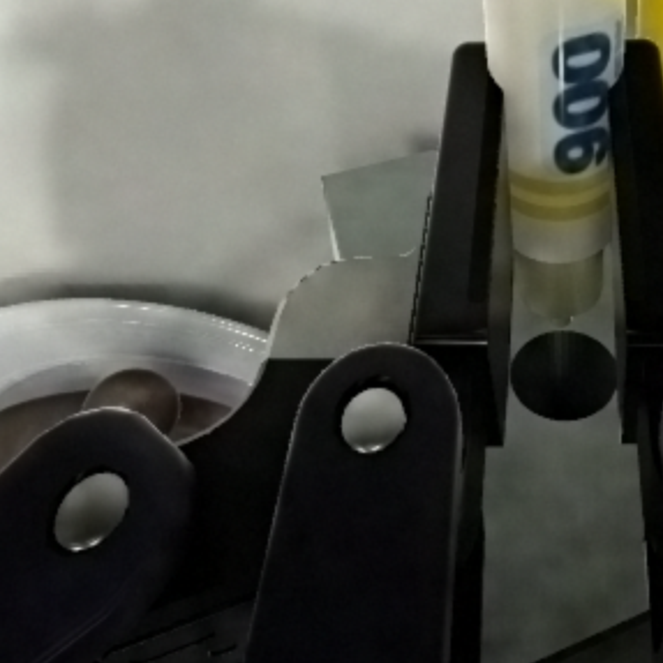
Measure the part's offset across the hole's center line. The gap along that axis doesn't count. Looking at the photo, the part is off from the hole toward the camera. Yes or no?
Yes
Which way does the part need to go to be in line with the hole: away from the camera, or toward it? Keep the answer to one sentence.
It needs to go away from the camera.
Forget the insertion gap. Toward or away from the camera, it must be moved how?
Away from the camera
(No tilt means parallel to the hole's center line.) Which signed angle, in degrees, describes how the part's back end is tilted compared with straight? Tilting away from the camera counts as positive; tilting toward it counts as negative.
-5°
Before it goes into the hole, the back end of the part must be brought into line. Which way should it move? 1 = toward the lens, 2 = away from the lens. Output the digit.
2
